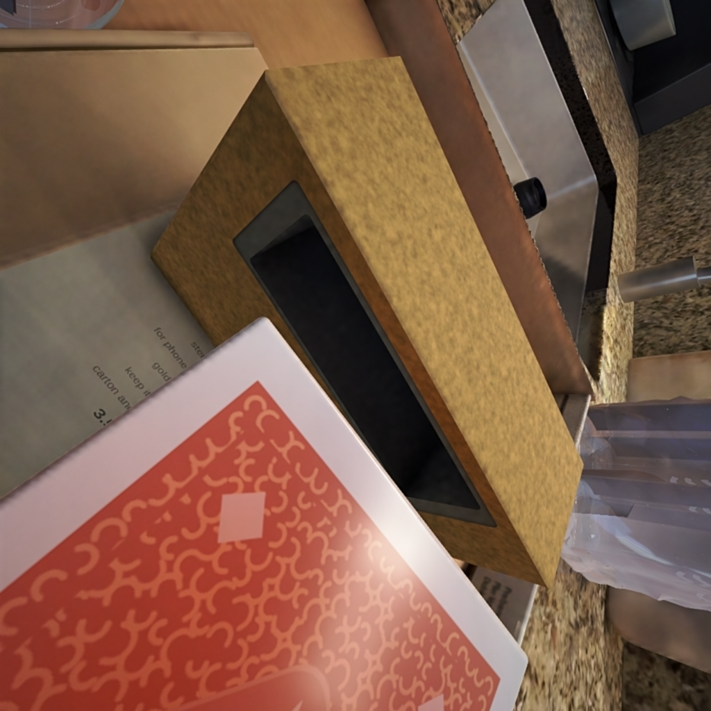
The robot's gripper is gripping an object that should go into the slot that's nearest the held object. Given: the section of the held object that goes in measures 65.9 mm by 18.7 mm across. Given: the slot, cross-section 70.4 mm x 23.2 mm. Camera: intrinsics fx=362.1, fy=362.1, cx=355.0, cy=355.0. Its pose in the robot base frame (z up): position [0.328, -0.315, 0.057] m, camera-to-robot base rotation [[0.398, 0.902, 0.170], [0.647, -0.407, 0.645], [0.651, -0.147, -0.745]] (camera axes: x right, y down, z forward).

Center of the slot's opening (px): (366, 386)
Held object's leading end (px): (377, 500)
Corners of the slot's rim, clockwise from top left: (248, 259), (308, 210), (482, 510), (403, 496)
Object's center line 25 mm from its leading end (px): (257, 671)
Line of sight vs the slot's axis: 55°
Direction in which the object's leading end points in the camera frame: [0.60, -0.58, 0.55]
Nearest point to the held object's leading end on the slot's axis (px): (301, 458)
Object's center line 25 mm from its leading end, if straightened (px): (259, 676)
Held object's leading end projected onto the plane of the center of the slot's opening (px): (437, 412)
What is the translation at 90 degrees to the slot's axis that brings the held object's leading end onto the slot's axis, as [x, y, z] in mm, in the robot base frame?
[-7.4, -1.3, -14.4]
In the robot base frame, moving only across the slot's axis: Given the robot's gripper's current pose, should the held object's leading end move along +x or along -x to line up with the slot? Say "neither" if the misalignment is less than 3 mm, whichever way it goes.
-x
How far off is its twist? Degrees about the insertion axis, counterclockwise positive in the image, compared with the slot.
+5
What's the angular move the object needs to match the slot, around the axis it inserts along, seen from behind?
5 degrees clockwise
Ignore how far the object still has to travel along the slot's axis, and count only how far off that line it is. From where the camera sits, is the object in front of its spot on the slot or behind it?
in front
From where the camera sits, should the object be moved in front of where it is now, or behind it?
behind
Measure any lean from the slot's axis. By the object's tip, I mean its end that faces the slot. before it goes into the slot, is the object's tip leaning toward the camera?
yes
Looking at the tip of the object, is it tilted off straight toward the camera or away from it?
Toward
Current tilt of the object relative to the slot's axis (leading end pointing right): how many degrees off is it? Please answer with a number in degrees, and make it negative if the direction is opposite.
1
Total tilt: 4°
